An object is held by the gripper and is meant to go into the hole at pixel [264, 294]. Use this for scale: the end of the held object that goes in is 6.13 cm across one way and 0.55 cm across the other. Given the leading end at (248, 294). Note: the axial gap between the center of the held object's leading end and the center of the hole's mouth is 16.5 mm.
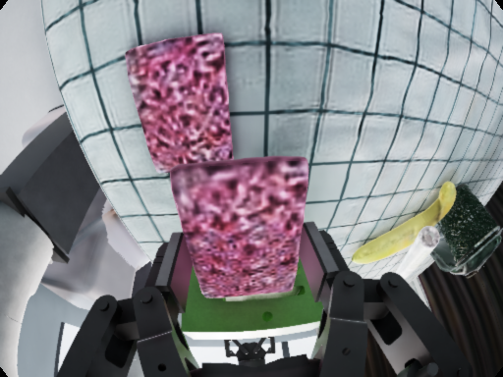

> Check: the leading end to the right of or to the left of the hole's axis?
left
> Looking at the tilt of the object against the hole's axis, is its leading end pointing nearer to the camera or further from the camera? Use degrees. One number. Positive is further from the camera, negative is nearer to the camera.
-14
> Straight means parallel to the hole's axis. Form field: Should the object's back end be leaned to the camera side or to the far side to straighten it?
The back end should be leaned 14° to the camera side.
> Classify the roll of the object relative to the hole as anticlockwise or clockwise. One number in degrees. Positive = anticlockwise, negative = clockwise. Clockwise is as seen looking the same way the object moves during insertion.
-1
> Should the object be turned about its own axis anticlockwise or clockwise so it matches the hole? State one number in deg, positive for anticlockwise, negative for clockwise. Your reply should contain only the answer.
1
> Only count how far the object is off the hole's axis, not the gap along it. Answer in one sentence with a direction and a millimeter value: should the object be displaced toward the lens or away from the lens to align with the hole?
It should be displaced 7.8 mm away from the lens.
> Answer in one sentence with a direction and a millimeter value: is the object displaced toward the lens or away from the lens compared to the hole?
It is displaced 7.8 mm toward the lens.
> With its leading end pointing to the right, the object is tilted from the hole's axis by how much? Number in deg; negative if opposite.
7
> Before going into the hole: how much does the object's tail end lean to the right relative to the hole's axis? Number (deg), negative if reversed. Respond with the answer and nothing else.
-7
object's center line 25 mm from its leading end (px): (246, 271)
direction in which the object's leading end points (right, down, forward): [0.03, 0.89, 0.46]
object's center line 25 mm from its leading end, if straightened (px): (250, 280)
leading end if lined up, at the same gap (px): (266, 286)
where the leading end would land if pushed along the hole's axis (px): (248, 300)
